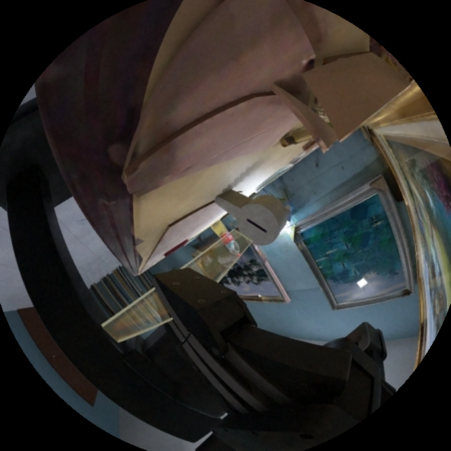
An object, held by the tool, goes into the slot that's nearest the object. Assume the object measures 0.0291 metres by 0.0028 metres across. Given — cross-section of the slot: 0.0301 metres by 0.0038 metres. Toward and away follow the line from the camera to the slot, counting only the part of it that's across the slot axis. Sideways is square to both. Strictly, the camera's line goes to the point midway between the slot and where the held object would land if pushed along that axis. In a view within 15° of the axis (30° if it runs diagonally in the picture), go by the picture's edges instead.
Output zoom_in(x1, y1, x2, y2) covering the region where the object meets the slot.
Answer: zoom_in(170, 190, 280, 300)
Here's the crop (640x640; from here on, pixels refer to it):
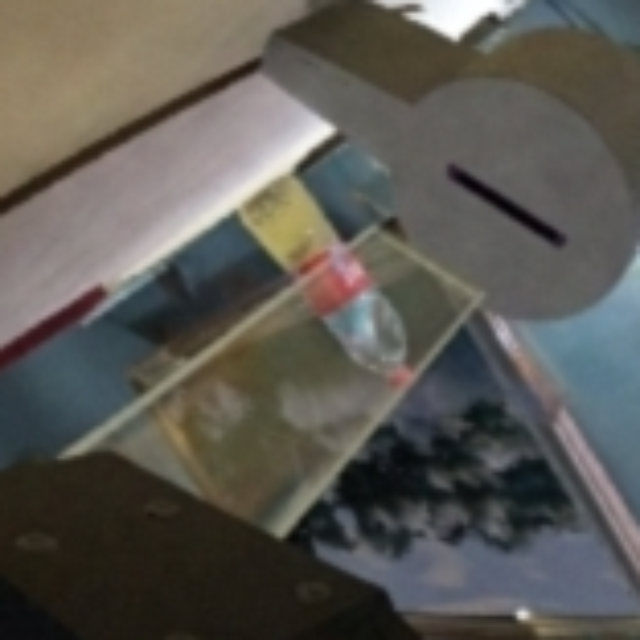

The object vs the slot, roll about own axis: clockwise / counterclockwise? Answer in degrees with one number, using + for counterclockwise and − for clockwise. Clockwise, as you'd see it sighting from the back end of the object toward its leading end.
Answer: -2

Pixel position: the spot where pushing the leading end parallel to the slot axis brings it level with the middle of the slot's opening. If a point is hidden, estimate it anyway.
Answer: (496, 198)

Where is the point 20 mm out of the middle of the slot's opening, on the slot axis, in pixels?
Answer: (468, 241)

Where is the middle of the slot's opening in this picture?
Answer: (505, 205)

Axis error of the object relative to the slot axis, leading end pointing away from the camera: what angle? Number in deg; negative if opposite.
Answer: 20

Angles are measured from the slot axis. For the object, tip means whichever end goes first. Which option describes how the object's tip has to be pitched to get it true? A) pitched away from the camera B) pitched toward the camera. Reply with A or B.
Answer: B

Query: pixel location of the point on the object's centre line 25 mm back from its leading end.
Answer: (396, 294)

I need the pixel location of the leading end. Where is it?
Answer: (430, 261)

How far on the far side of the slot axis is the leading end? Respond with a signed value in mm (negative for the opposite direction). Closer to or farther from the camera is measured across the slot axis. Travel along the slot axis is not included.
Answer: 0.4
